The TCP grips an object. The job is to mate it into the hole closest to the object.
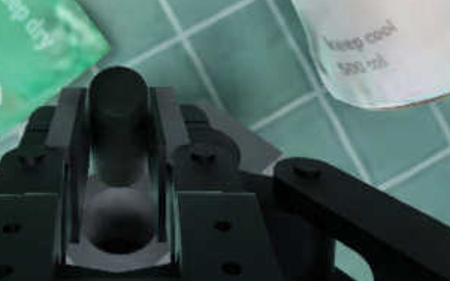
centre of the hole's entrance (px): (120, 219)
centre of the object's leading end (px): (119, 159)
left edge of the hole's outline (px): (81, 219)
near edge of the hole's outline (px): (120, 254)
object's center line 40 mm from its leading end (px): (117, 93)
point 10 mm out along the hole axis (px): (119, 196)
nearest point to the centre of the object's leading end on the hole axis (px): (119, 189)
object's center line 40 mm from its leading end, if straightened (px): (118, 51)
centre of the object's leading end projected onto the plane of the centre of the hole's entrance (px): (119, 189)
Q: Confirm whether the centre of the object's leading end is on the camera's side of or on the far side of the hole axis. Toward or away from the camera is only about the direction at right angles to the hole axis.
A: far side
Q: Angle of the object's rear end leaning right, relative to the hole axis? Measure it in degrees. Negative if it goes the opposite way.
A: 0
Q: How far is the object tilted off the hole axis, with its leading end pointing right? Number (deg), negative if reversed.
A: 0
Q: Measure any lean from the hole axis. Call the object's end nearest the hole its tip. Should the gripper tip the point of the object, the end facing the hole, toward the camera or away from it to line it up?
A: Toward the camera
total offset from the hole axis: 10 mm
